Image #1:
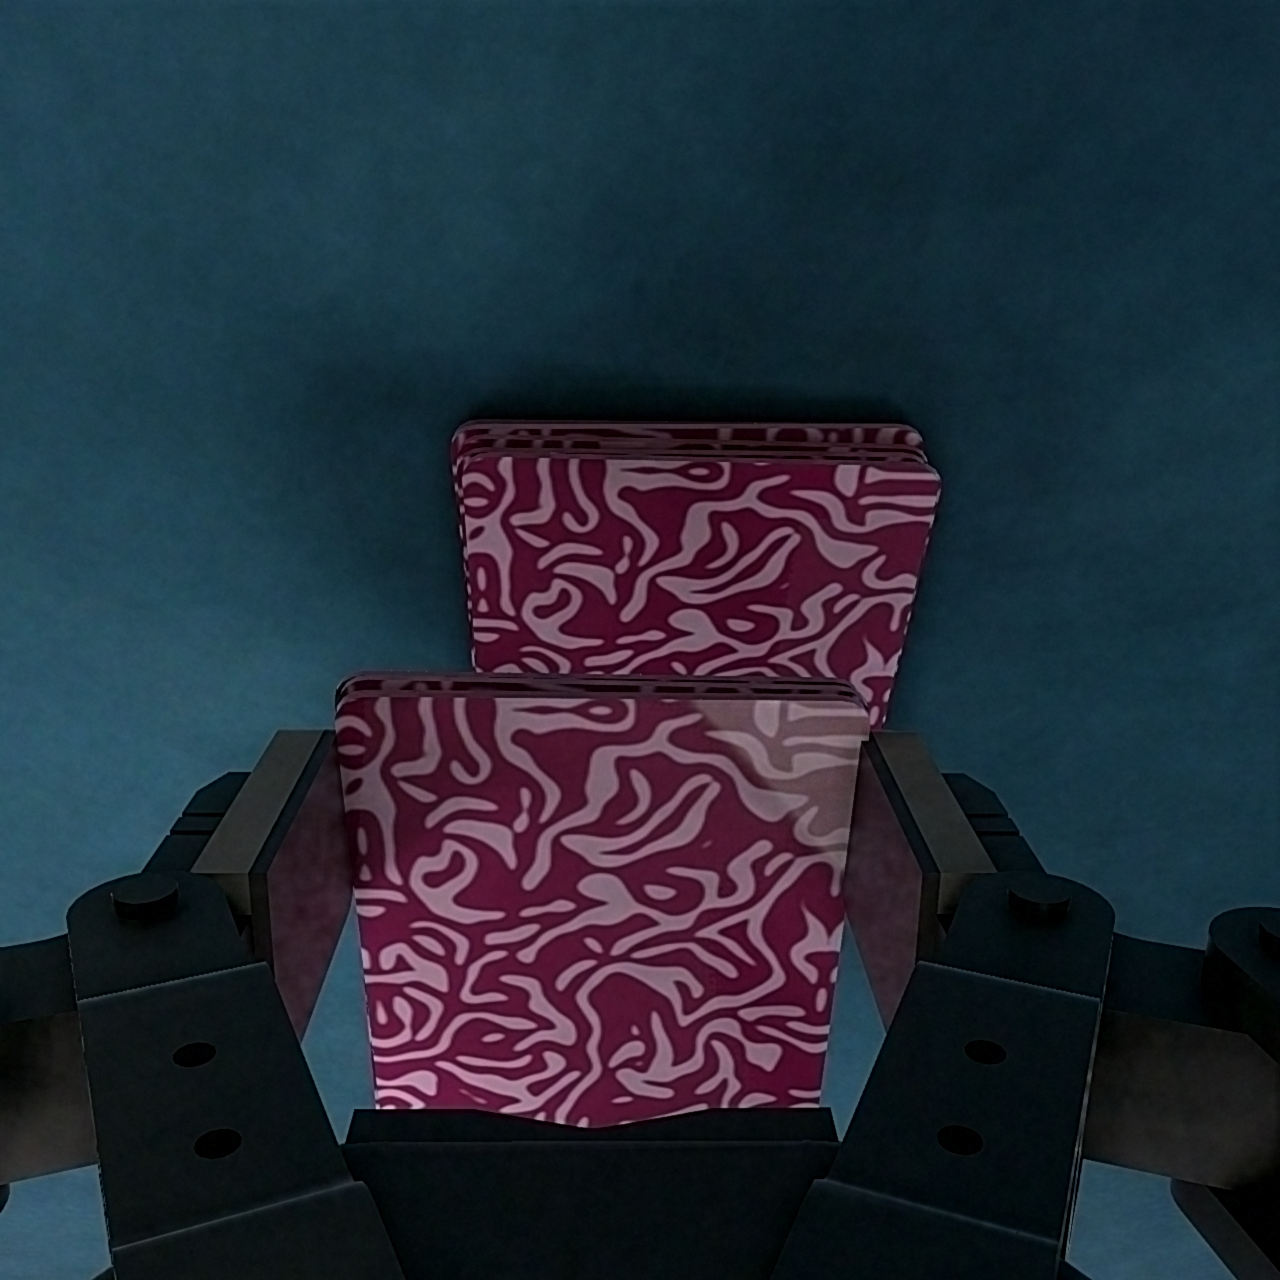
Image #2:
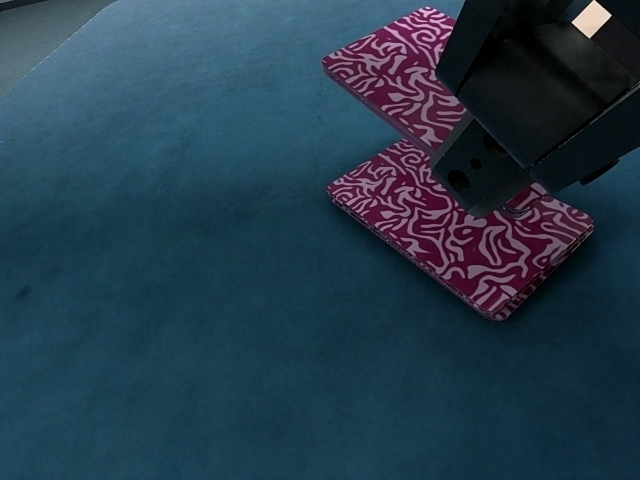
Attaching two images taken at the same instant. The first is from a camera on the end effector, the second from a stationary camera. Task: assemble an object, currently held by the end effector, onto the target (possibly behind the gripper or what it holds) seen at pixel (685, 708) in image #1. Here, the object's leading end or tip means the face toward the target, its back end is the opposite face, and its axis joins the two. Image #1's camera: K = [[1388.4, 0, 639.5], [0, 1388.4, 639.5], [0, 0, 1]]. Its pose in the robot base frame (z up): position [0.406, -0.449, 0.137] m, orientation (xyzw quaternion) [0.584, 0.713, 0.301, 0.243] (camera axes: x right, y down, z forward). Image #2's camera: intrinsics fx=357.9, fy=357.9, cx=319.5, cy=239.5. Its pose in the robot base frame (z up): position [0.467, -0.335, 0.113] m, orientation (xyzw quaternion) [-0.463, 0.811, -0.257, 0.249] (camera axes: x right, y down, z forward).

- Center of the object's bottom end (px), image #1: (594, 962)
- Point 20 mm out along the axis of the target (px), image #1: (689, 823)
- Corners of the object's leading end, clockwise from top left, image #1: (333, 664), (863, 672), (792, 1187), (387, 1185)
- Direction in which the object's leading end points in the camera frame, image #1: [-0.02, -0.53, 0.85]
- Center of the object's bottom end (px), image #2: (461, 98)
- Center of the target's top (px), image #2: (443, 201)
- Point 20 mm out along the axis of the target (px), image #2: (447, 161)
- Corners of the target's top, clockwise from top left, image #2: (322, 187), (414, 130), (598, 219), (490, 317)
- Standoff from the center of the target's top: 36.8 mm
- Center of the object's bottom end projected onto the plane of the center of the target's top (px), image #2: (450, 180)
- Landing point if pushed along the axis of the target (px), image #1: (599, 736)
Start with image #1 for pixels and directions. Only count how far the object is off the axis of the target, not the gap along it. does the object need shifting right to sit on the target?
yes
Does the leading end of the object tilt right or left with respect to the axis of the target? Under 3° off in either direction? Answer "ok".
ok
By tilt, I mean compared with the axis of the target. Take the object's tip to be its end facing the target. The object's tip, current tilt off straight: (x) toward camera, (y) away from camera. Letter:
y
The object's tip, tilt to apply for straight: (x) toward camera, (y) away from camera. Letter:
x
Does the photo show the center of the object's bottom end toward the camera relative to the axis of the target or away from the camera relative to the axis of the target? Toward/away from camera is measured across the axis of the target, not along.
Away
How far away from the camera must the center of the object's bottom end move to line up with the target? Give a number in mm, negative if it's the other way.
-6.1
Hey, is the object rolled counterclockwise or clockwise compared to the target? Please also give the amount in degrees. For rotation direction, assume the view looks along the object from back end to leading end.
0°
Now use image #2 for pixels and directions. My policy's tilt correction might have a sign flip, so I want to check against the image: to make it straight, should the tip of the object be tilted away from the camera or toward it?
The tip should be tilted toward the camera.
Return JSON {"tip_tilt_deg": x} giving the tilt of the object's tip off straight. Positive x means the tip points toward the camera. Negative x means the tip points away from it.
{"tip_tilt_deg": -8}
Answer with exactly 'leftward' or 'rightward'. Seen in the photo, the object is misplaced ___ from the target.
rightward
